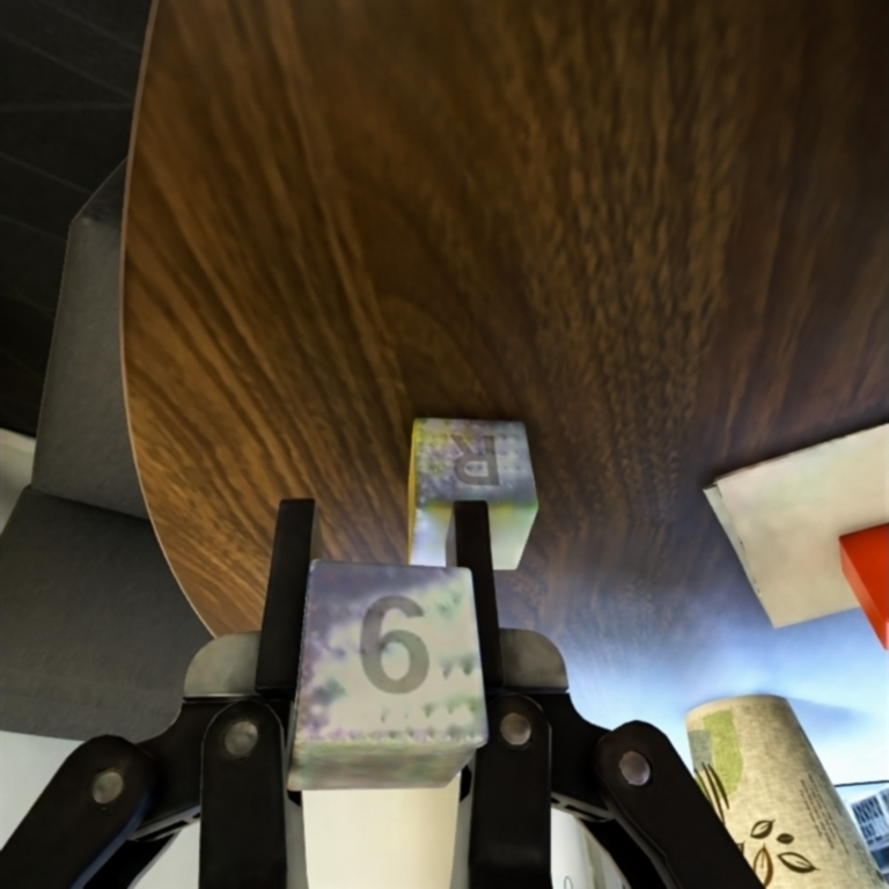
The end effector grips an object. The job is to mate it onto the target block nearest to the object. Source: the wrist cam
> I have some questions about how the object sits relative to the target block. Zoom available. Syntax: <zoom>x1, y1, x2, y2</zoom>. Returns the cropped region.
<zoom>50, 359, 580, 889</zoom>
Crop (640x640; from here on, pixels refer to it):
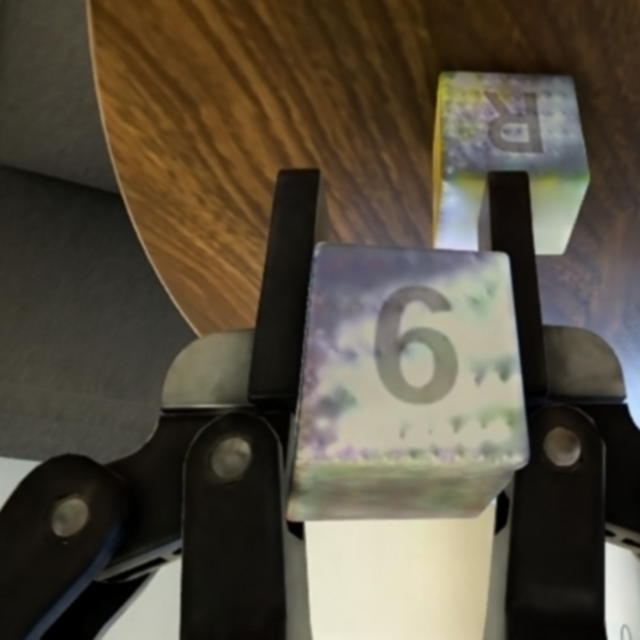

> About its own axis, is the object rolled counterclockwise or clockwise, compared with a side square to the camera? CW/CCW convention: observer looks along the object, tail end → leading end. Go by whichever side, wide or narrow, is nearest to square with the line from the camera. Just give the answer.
clockwise

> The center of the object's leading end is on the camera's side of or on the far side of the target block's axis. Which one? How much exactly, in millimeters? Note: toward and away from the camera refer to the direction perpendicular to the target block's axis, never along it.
camera's side, 20 mm

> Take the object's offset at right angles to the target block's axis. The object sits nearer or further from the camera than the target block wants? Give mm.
Nearer, 20 mm.

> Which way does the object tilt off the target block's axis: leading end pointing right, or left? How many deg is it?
left, 1°

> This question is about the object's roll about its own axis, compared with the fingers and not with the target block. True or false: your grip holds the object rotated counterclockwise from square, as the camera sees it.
False

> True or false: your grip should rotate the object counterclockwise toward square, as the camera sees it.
True

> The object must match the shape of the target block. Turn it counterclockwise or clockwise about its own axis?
counterclockwise

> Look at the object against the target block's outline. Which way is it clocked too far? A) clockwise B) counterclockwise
A
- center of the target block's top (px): [507, 219]
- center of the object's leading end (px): [400, 290]
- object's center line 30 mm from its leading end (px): [399, 490]
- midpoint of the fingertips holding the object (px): [402, 193]
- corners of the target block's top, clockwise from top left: [440, 176], [592, 179], [564, 256], [432, 255]
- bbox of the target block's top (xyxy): [432, 176, 592, 256]
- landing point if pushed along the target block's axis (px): [403, 166]
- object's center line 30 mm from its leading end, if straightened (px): [395, 490]
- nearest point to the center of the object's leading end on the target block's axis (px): [518, 336]
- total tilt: 1°
